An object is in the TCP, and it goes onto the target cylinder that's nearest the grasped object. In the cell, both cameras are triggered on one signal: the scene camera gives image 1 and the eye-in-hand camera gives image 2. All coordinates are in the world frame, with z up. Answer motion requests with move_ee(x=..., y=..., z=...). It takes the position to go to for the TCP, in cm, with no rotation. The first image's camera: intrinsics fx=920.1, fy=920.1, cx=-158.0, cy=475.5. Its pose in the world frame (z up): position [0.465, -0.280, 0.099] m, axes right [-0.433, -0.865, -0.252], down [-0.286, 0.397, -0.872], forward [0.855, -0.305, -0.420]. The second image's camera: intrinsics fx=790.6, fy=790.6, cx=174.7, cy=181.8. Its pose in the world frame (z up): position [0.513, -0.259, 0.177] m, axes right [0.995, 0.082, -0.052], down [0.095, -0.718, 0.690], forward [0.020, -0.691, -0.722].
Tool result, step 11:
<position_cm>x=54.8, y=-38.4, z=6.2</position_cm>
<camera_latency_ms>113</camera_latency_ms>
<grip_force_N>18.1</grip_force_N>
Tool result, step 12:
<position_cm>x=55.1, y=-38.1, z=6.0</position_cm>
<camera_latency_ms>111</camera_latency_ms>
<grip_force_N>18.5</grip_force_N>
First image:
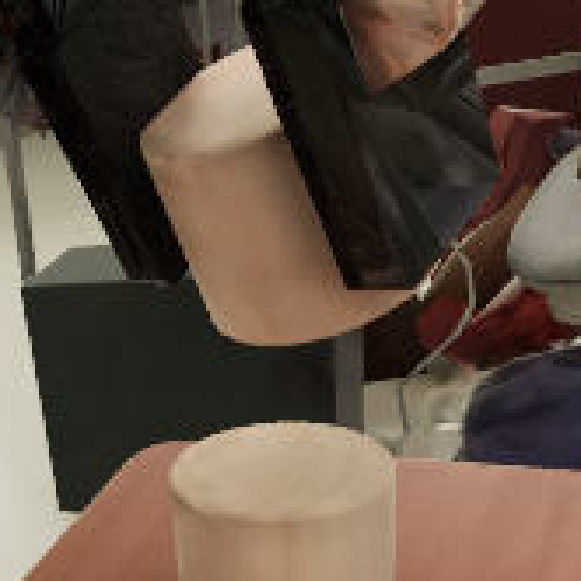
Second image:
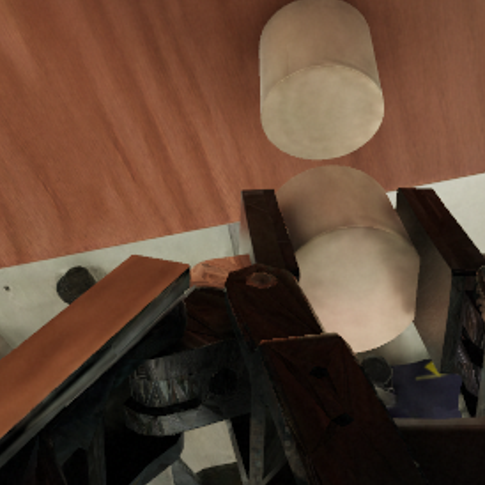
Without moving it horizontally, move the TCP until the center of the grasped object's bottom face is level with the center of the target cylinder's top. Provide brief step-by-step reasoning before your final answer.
Now at x=55.1, y=-38.1, z=6.0
Move by x=0.0, y=0.0, z=-2.3
x: 55.1 + 0.0 = 55.1
y: -38.1 + 0.0 = -38.1
z: 6.0 - 2.3 = 3.7
Answer: move_ee(x=55.1, y=-38.1, z=3.7)
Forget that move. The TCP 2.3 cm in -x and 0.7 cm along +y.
move_ee(x=52.8, y=-37.4, z=6.0)
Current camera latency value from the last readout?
111 ms
